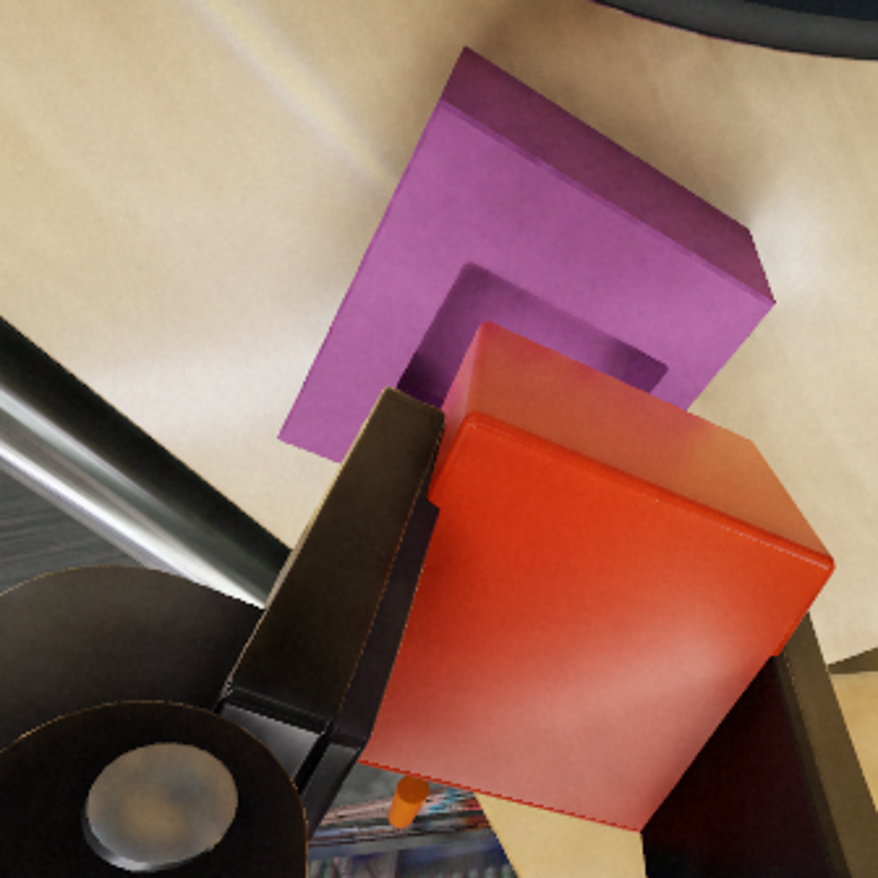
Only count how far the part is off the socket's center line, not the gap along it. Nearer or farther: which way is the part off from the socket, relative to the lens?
Nearer
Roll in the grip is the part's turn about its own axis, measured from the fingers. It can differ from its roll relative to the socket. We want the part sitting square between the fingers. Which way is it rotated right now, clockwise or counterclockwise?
Right now it's rotated counterclockwise, by 5°.
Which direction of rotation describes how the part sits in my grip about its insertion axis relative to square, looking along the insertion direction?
Counterclockwise
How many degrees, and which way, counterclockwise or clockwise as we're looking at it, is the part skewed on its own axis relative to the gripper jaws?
5 degrees counterclockwise
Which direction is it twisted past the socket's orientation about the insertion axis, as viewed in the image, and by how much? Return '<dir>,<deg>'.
counterclockwise,4
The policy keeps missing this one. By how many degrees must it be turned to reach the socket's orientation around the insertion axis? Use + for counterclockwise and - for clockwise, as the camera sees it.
-4°
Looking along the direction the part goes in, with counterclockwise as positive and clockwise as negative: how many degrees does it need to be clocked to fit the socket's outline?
-4°
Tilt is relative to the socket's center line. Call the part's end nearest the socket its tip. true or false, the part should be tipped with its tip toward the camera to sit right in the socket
true
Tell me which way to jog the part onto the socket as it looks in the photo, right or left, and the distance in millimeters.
Left, 6.4 millimeters
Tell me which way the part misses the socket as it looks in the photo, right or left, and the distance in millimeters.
Right, 6.4 millimeters
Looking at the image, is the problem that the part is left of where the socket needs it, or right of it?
It's right of it.
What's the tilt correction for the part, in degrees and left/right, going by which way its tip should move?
3° right
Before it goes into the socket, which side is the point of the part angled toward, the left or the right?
It's angled toward the left.
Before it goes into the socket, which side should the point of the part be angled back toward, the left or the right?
It should be angled back toward the right.
